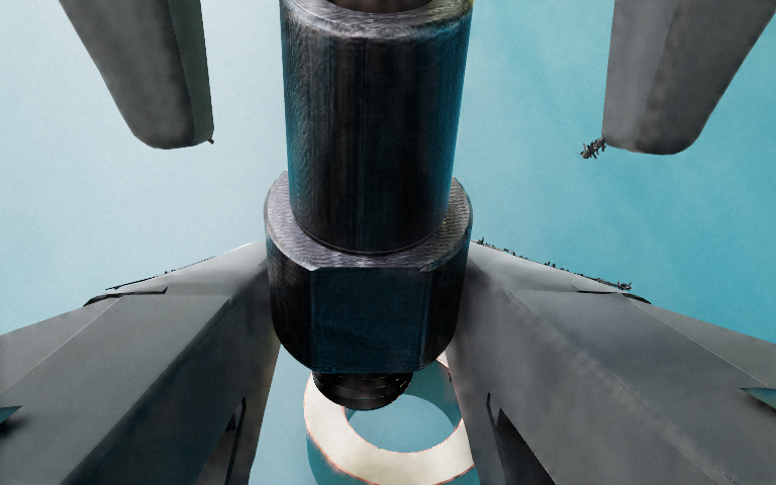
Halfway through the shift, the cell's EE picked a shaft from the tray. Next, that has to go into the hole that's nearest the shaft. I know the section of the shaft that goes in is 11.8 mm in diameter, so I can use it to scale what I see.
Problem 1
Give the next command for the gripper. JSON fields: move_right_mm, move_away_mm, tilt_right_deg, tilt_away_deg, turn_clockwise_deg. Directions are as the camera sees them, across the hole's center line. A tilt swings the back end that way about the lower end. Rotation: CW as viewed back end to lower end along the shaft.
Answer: {"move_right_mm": 5.3, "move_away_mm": 1.7, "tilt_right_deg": -1, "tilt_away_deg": -1, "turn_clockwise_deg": 0}

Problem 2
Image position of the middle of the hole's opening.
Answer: [403, 398]

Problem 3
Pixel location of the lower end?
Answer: [360, 375]

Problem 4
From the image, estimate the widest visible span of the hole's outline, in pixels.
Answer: 121 px

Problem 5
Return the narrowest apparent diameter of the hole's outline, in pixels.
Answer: 102 px

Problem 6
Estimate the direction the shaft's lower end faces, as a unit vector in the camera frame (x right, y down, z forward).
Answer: [-0.05, 0.73, 0.68]

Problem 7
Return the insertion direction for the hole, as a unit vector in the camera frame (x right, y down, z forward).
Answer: [-0.03, 0.72, 0.70]

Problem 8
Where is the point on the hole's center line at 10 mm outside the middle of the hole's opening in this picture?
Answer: [406, 348]

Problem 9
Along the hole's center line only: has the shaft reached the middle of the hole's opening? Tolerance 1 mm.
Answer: No

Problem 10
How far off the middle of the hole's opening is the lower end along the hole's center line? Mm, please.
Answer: 6.9 mm

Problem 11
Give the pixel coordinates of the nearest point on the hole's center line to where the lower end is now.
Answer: [405, 364]

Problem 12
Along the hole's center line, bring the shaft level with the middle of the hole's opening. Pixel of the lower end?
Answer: [360, 408]
